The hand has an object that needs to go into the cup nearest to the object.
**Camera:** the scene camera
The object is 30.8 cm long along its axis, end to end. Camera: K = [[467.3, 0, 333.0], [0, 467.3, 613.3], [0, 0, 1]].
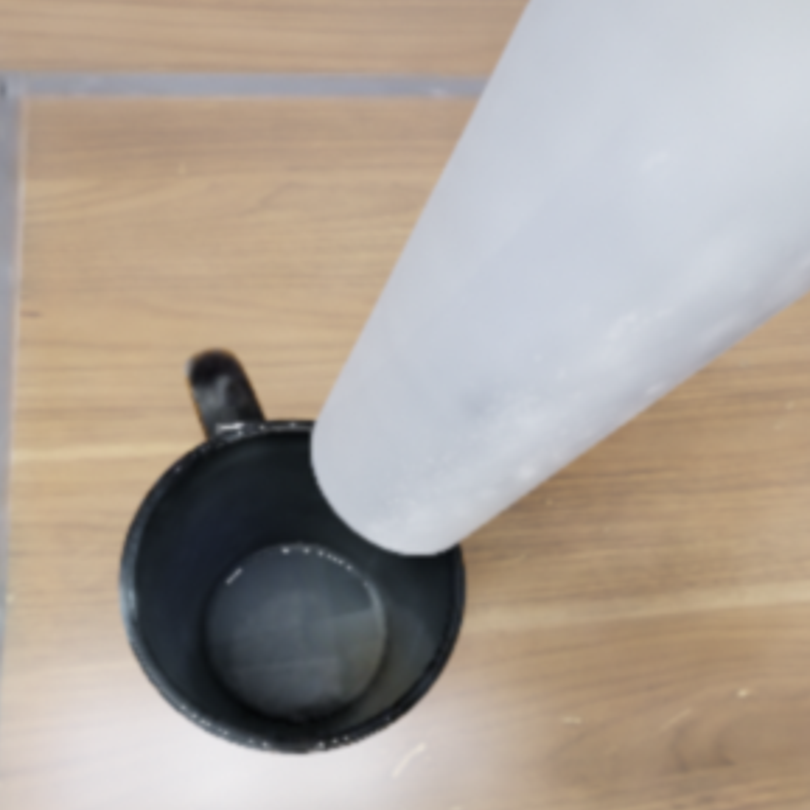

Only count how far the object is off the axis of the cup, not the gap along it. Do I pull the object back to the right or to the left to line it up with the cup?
left
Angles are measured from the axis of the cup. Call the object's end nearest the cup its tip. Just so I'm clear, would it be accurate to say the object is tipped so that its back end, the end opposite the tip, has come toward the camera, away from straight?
No
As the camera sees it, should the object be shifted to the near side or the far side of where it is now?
the near side
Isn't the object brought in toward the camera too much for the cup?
No
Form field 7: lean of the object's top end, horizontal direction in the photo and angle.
Right, 15°
